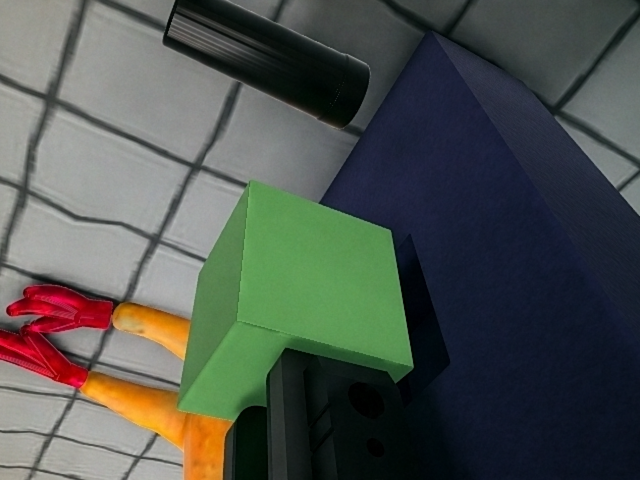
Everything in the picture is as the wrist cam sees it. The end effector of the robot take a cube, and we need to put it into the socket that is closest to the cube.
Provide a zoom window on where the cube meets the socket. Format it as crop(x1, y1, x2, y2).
crop(80, 110, 450, 480)
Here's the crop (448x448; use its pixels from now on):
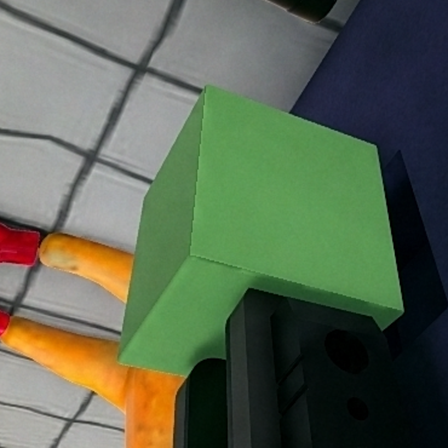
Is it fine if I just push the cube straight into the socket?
No. Turn the cube 7° counterclockwise, as seen from its back end. Then push it straight in.
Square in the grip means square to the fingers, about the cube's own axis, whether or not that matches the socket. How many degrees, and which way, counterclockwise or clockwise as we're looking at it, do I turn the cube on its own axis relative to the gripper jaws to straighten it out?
6 degrees counterclockwise
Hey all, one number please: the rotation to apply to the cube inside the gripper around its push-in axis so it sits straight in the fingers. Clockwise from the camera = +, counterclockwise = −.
-6°
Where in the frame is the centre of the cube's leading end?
(339, 270)
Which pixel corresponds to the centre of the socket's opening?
(366, 279)
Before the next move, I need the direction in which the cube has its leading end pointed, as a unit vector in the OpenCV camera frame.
[0.89, 0.30, 0.35]
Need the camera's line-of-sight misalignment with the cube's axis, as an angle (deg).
63
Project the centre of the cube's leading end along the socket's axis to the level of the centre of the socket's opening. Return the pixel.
(364, 278)
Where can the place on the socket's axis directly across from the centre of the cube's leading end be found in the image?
(341, 272)
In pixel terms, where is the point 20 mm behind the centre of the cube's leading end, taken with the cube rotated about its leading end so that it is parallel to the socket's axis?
(244, 241)
